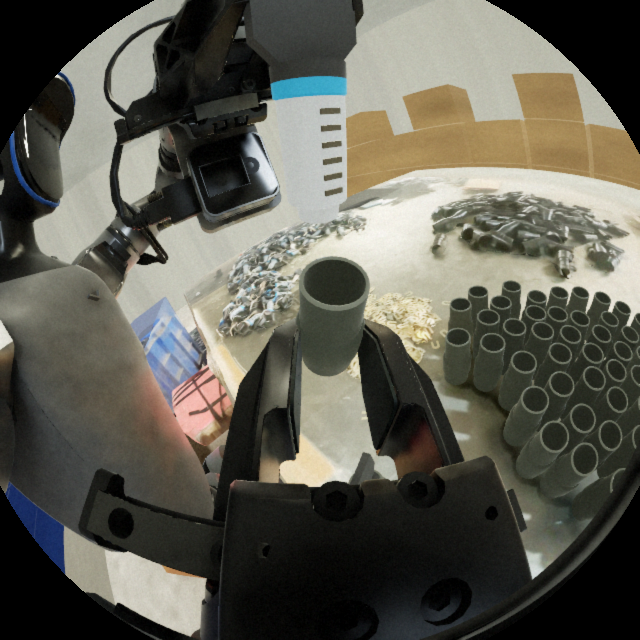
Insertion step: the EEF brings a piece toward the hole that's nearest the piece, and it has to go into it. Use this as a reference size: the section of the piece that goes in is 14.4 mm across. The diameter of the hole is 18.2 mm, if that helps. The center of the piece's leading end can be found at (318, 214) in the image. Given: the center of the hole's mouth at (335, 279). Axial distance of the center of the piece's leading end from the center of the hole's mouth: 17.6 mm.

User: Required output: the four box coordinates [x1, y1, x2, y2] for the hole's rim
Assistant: [303, 257, 366, 304]

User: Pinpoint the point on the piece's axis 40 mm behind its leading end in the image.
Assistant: (306, 56)

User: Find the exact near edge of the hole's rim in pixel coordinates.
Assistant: (334, 304)

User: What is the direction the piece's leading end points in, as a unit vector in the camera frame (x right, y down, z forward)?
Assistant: [0.06, 0.65, 0.76]

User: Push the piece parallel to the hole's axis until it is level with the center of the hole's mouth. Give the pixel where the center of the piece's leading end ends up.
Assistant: (317, 263)

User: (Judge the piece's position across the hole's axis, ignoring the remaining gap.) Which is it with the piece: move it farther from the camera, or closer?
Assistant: Move it closer to the camera, 6 mm.

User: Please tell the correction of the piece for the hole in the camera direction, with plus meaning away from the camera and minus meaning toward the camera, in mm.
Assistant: -6 mm

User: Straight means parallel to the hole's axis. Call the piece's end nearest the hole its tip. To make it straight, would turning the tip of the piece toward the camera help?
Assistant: No

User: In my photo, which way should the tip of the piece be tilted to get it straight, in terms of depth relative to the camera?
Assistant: Away from the camera

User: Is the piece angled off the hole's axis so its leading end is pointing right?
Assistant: Yes

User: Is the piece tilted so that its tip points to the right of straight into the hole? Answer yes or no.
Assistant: yes

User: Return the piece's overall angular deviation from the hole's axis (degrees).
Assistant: 9 degrees
